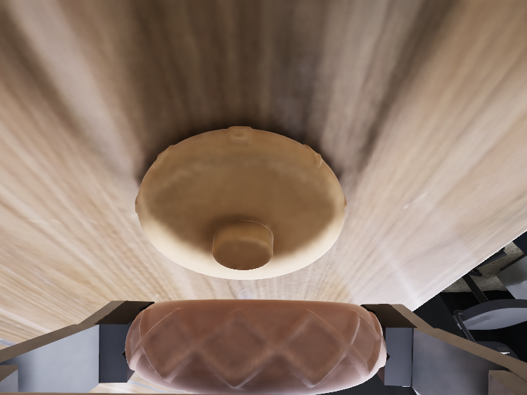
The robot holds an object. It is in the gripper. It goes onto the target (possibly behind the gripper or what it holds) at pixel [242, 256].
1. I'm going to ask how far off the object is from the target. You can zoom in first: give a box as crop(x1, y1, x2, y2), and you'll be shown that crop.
crop(60, 105, 350, 395)
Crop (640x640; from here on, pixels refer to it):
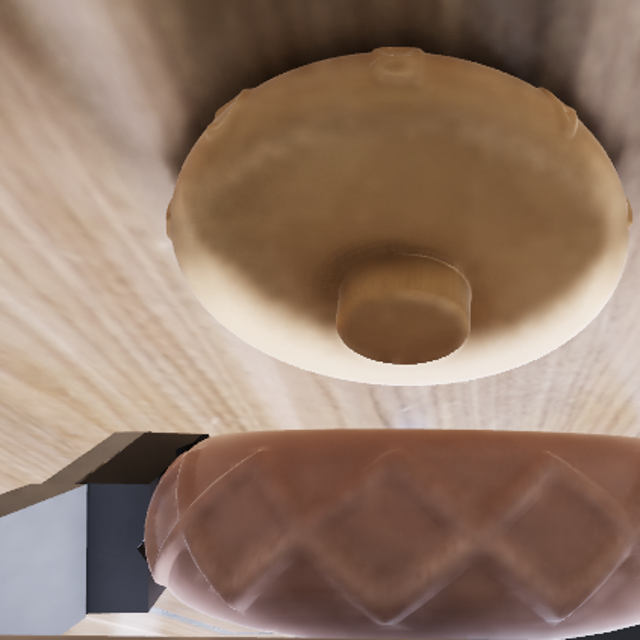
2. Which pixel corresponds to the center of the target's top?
[403, 334]
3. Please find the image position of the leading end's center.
[437, 441]
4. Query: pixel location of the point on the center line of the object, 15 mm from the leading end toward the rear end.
[434, 556]
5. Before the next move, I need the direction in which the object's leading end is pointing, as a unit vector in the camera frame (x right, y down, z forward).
[0.01, -0.88, 0.48]
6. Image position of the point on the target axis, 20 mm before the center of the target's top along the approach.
[397, 445]
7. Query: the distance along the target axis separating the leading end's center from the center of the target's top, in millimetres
19.5
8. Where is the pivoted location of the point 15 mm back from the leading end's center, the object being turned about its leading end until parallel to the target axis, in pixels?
[437, 555]
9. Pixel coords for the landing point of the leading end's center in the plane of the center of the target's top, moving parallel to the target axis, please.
[436, 333]
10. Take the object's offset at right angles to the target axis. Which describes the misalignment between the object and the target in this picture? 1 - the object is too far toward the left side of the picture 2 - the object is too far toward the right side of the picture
2
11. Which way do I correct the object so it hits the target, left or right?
left
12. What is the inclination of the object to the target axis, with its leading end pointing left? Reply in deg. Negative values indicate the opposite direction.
-0.8
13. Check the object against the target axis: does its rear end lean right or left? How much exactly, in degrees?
0.8° left
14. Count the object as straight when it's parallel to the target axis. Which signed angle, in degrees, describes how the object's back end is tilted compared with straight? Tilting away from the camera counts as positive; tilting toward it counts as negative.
+17.7°
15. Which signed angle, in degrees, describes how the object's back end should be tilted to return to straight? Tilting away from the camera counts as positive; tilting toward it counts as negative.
-17.7°
